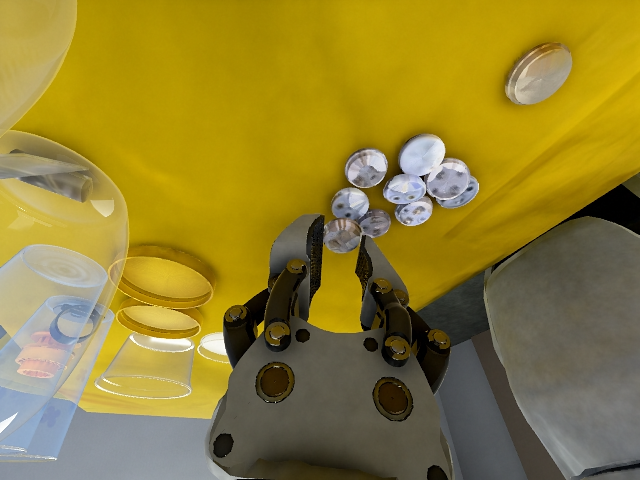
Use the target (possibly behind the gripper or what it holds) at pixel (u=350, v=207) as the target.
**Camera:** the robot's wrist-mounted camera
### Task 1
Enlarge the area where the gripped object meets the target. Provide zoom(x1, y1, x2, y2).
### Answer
zoom(280, 180, 380, 280)
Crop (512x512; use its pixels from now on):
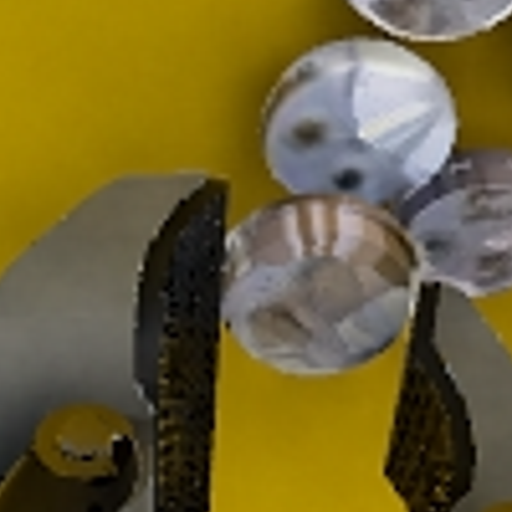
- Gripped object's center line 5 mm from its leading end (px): (318, 298)
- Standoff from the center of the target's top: 18 mm
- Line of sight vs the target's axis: 41 degrees
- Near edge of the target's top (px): (350, 61)
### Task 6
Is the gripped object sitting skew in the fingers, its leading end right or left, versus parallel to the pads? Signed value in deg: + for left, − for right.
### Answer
7
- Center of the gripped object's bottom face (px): (315, 273)
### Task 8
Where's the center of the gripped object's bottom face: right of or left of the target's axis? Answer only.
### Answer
Left
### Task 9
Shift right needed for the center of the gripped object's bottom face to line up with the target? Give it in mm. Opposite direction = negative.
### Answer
8
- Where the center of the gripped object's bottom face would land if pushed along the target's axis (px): (305, 177)
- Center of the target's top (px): (358, 139)
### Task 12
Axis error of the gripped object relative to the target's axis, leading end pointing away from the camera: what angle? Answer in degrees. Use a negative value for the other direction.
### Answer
9
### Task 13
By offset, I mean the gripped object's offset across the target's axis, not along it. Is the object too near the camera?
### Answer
No
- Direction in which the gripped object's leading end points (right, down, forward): [-0.01, -0.63, 0.78]
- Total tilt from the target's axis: 9 degrees
